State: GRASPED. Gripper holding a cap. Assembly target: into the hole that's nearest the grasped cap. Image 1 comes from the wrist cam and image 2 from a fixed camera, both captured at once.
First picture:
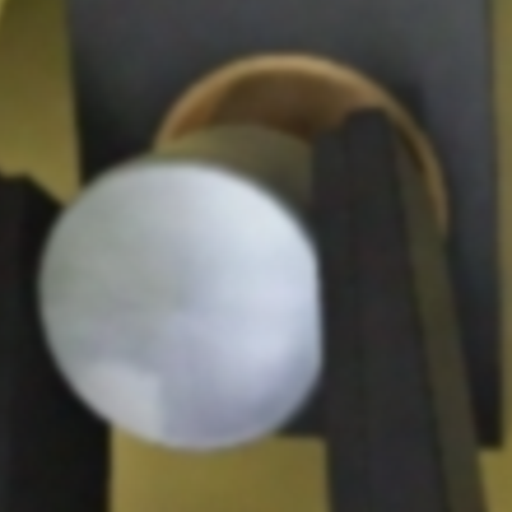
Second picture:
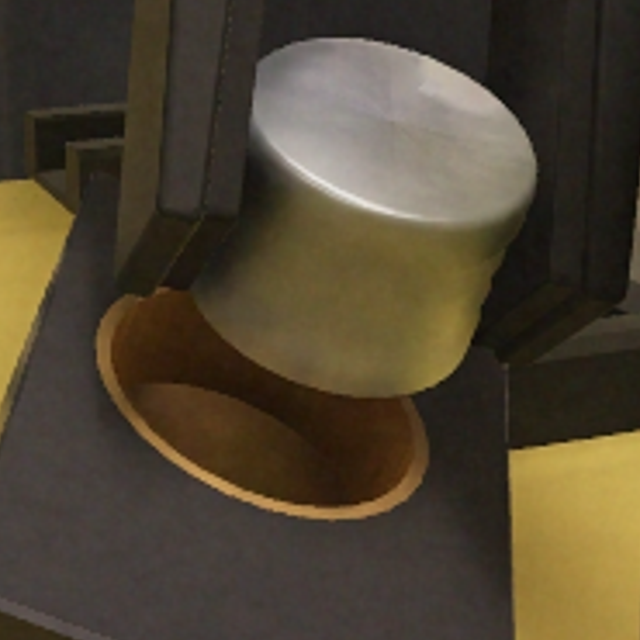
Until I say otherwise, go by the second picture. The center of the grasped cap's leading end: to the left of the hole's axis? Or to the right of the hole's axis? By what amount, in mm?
right, 1.5 mm
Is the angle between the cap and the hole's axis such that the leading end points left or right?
right
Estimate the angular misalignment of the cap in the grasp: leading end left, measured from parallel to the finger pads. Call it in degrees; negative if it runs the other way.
0
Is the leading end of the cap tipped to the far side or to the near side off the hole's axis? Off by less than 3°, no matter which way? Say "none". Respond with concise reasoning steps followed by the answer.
Leading end at (324, 302)
20 mm back along its center line: (385, 141)
If it were straight, that would be at (405, 137)
The difference has a component of 10.6 px to the near side
At about 4.68 px/mm, that's 10.6 / 4.68 = 2.3 mm
Its back end leans asin(2.3 / 20) = 7° that way, so its leading end points to the far side
=> far side
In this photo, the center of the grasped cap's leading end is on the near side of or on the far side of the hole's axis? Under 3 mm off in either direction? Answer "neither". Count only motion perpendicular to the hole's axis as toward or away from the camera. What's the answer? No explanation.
neither
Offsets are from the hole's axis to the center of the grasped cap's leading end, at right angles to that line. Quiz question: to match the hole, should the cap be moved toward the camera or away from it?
Toward it
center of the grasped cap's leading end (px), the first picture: (243, 255)
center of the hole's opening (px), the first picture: (291, 207)
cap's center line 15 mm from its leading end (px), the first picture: (202, 291)
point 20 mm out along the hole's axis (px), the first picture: (229, 265)
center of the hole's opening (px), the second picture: (263, 391)
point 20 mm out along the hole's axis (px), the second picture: (339, 235)
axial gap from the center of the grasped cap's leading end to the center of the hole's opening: 11.1 mm
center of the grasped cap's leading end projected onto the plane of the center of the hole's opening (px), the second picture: (283, 386)
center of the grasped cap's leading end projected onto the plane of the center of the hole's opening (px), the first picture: (276, 223)
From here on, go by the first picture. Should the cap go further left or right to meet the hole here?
right
